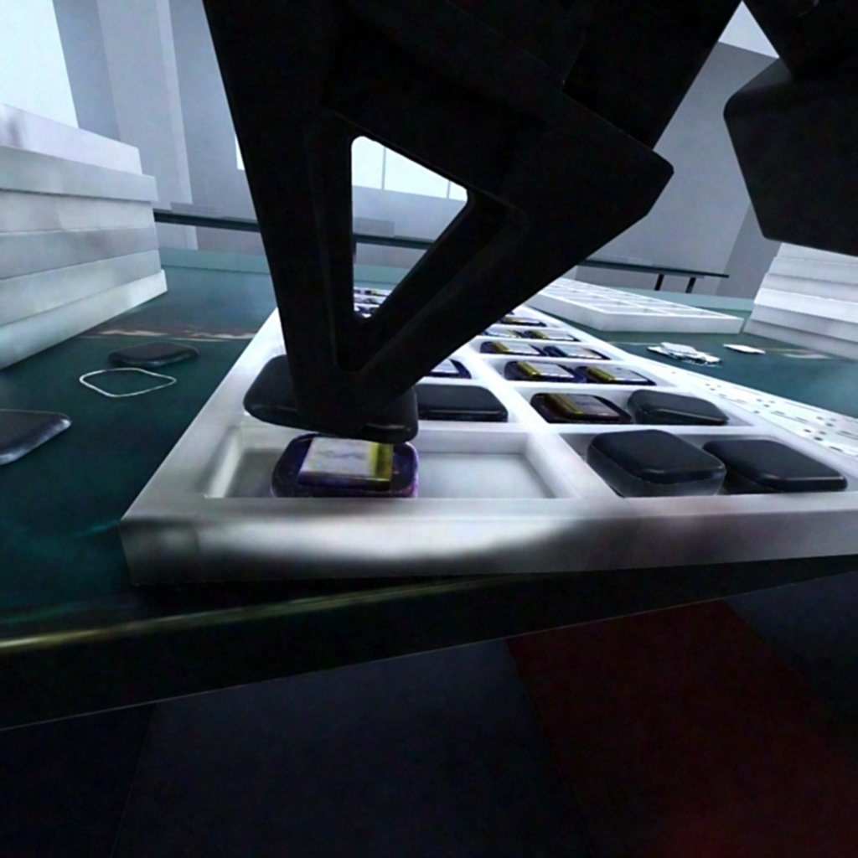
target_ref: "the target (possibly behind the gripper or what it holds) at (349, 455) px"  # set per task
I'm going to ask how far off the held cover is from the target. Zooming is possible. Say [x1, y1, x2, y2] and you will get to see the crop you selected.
[180, 260, 460, 540]
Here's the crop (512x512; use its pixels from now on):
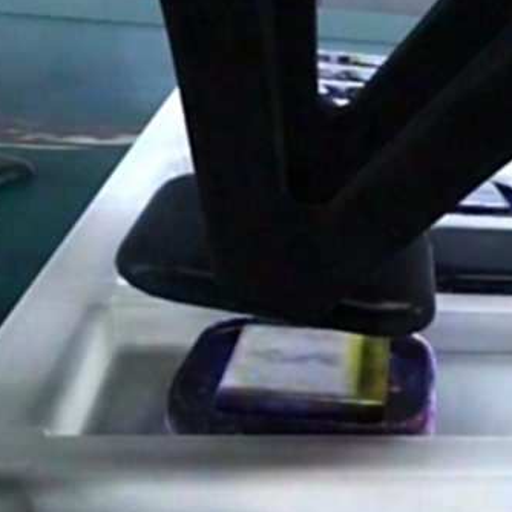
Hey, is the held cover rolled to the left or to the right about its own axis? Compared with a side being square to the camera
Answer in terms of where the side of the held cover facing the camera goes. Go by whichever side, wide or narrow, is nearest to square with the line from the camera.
Left
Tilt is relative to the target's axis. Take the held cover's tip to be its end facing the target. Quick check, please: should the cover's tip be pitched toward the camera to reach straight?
Yes
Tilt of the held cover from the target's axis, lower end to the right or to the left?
Left
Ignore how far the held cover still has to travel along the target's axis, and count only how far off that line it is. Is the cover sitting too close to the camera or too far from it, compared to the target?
Too close
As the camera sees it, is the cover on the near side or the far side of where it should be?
the near side
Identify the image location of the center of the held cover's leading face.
(289, 253)
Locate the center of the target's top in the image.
(309, 358)
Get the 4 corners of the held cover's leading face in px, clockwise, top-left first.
(168, 175), (429, 228), (438, 349), (92, 289)
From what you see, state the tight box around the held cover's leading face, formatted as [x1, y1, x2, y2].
[92, 175, 438, 349]
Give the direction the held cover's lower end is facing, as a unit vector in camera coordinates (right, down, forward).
[-0.25, 0.83, 0.50]
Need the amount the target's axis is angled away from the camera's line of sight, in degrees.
60
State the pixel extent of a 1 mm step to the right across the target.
5.5
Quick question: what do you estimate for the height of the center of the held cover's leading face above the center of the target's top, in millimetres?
26.1
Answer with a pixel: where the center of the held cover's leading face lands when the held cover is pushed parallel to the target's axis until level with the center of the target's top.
(287, 395)
